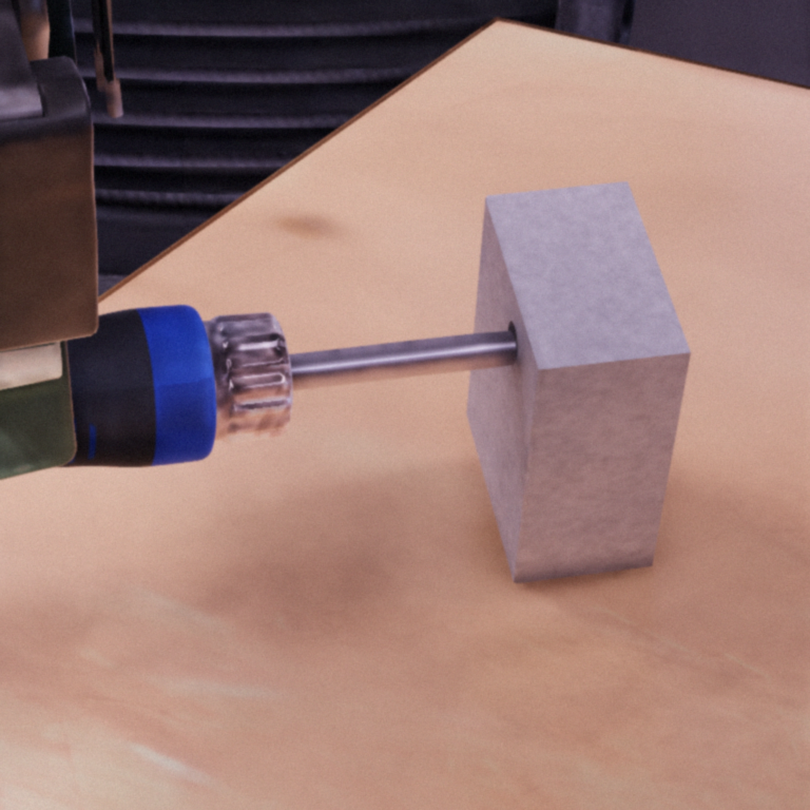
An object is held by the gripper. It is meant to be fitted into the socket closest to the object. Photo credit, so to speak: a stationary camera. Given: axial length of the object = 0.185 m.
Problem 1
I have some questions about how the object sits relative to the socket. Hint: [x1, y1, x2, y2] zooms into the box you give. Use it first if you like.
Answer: [350, 250, 540, 440]
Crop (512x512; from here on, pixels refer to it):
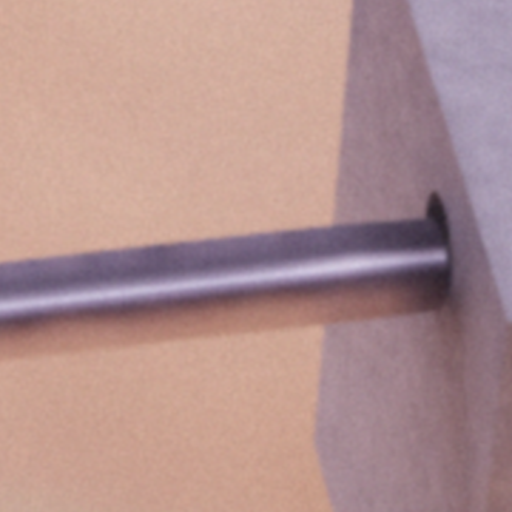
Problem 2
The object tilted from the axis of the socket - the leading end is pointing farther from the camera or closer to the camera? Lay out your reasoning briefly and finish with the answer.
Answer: If it were straight, the object would be seen about 78° from end-on
It's seen about 73° from end-on
Its rear end leans 78 - 73 = 5° closer to the camera, so its leading end points farther from the camera
Answer: Farther
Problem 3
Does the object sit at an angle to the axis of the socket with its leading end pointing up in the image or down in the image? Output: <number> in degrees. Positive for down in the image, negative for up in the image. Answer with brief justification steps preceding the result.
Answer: Leading end at [433, 264]
30 mm back along its center line: [82, 299]
If it were straight, that would be at [75, 304]
The difference has a component of 3.9 px up in the image
At about 12.28 px/mm, that's 3.9 / 12.28 = 0.3 mm
Its rear end leans asin(0.3 / 30) = 1° that way, so its leading end points down in the image
Answer: 1
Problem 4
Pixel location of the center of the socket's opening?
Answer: [439, 244]
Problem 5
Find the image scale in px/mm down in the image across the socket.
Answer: 12.1
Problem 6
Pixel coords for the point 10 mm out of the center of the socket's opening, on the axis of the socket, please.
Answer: [320, 257]
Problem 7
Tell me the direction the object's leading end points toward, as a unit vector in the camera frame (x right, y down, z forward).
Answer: [0.96, -0.10, 0.26]
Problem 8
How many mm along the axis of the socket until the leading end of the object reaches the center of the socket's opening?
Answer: 0.7 mm
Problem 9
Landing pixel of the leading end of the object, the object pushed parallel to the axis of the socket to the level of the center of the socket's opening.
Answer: [442, 263]
